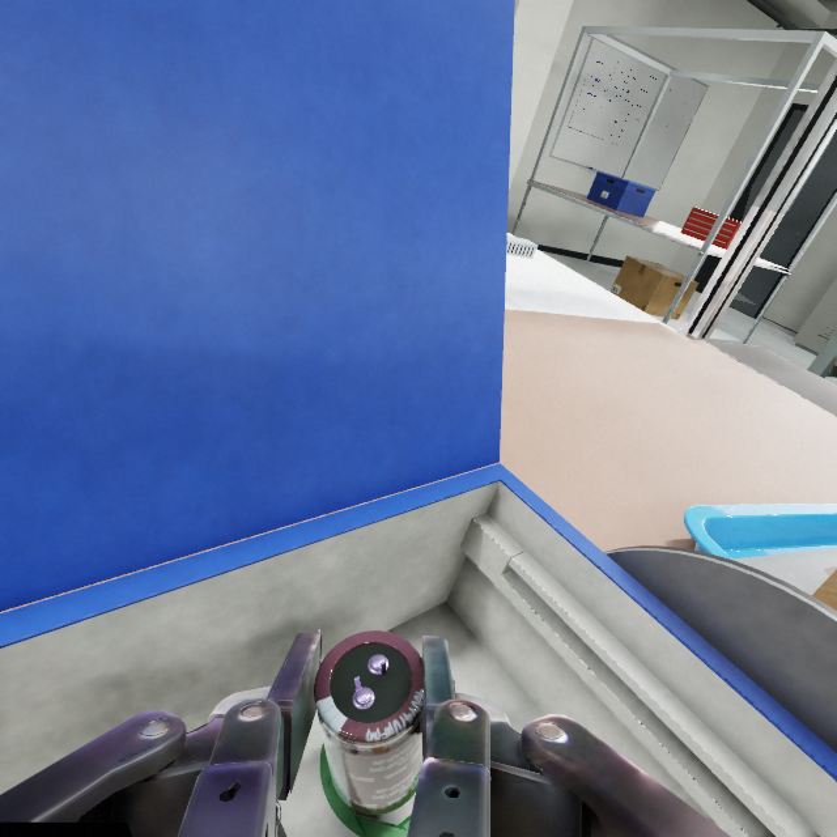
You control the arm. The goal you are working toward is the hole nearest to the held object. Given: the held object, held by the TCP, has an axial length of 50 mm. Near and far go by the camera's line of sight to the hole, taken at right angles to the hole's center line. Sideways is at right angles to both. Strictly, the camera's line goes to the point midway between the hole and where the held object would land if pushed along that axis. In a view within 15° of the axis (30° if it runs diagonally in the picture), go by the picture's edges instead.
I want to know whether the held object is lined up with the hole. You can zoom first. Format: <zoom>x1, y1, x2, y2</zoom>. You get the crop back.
<zoom>270, 577, 530, 837</zoom>
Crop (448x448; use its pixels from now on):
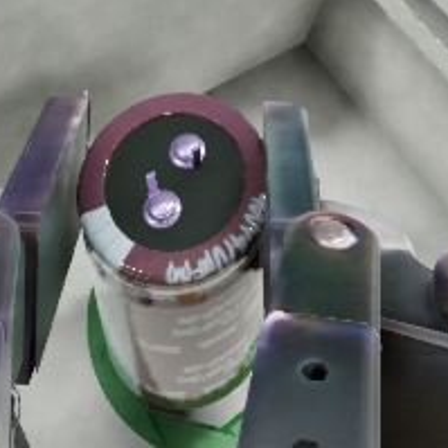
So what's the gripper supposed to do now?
Swing the held object's tail end 13 degrees right and 8 degrees away from the camera, pivoting on its lower end. Move the held object 2.5 mm right and 4.0 mm away from the camera. Then guide it straight in.
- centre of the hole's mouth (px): x=201, y=318
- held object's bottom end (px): x=188, y=314
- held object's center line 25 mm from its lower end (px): x=181, y=245
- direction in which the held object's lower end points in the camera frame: [0.00, 0.83, 0.55]
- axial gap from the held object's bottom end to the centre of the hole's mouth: 6.2 mm
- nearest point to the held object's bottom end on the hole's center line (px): x=209, y=302
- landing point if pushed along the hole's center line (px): x=180, y=330
